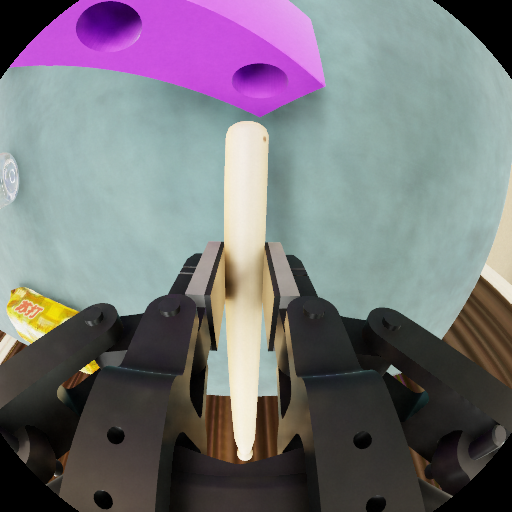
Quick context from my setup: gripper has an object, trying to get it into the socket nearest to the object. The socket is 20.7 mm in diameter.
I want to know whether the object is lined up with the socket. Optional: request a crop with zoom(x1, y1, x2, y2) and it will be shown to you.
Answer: zoom(130, 0, 370, 240)
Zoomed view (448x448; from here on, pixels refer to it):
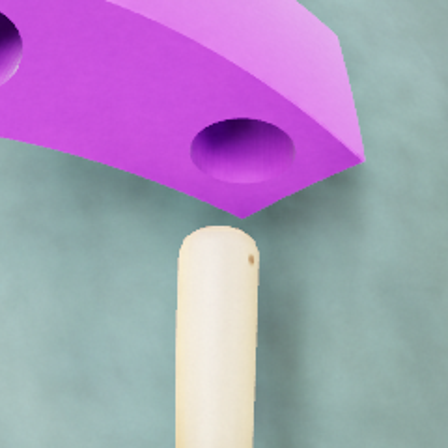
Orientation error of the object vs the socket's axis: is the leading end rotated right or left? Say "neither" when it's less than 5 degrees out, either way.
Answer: neither
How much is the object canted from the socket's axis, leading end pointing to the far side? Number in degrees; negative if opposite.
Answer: -12.2
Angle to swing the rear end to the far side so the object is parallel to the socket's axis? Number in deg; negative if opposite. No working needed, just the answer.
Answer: -12.2
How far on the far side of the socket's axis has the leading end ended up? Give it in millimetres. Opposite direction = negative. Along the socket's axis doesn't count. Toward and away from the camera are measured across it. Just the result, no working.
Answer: 8
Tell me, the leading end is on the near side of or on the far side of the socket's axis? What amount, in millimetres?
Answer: far side, 8 mm
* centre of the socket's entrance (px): (242, 153)
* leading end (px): (219, 230)
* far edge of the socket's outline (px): (240, 183)
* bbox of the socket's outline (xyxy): [189, 118, 295, 183]
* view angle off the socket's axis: 47.0 degrees
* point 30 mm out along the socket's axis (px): (240, 280)
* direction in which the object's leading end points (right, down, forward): [0.03, -0.96, -0.27]
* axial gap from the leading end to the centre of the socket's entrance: 15 mm
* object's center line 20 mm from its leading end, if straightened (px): (216, 321)
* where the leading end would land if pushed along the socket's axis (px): (222, 175)
